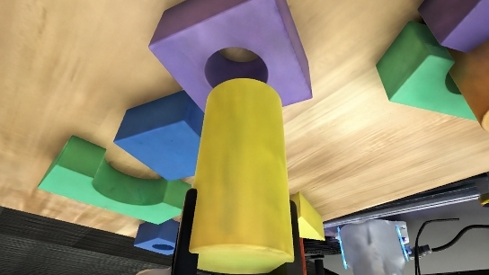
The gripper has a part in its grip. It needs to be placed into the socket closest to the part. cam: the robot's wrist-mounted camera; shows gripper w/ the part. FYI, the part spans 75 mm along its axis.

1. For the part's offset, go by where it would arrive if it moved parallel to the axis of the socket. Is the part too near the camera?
Yes
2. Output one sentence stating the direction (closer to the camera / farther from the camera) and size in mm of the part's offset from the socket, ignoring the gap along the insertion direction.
The part is 9.4 mm closer to the camera.
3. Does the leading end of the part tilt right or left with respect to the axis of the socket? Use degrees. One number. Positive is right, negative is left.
-1.8
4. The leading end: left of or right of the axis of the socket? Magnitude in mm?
right, 6.2 mm
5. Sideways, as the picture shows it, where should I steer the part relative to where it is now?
Further left
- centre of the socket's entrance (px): (236,75)
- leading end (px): (244,106)
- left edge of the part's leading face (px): (206,103)
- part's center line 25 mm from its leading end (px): (242,146)
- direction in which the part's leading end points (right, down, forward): [0.00, -0.80, 0.60]
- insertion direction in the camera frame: [0.03, -0.80, 0.60]
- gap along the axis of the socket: 35.0 mm
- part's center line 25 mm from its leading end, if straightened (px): (241,146)
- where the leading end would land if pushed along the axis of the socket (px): (247,63)
